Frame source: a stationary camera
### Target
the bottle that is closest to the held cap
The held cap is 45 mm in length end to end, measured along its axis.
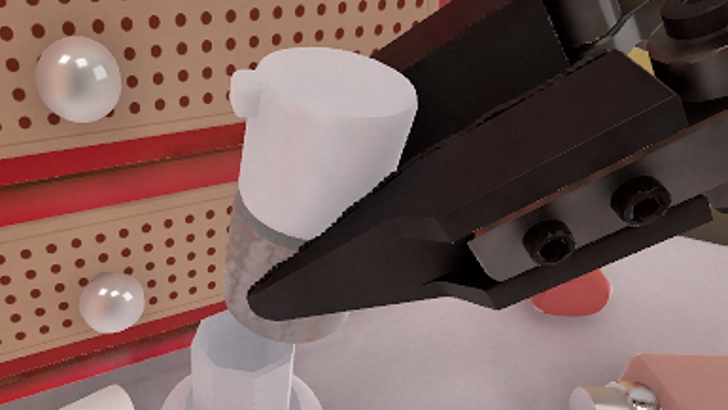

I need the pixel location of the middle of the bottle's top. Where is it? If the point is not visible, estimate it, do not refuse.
(244, 339)

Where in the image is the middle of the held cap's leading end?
(285, 296)

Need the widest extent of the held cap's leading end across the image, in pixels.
129 px

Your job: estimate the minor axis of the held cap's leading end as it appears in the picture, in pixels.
89 px

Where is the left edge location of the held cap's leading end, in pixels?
(221, 288)

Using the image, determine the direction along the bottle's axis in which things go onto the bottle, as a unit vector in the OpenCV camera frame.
[-0.02, 0.83, 0.56]

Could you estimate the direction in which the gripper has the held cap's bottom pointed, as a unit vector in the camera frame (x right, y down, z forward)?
[-0.12, 0.74, 0.66]

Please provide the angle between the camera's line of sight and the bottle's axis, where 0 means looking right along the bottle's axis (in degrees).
48°

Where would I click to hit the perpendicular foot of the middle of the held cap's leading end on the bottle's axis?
(244, 318)

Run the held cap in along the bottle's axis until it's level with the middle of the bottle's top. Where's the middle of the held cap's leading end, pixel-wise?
(283, 317)

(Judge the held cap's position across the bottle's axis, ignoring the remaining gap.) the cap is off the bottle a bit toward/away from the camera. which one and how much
away, 7.3 mm

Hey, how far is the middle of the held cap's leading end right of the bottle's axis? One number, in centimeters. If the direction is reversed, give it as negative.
+0.75

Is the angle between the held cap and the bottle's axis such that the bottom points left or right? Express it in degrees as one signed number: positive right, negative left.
-6

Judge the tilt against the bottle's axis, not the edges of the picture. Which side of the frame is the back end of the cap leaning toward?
Right

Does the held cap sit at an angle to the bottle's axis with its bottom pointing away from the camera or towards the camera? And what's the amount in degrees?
Away, 7°

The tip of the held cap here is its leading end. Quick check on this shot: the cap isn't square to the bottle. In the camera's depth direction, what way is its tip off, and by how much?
Away from the camera, 7°

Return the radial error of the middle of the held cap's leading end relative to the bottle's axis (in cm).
1.05 cm
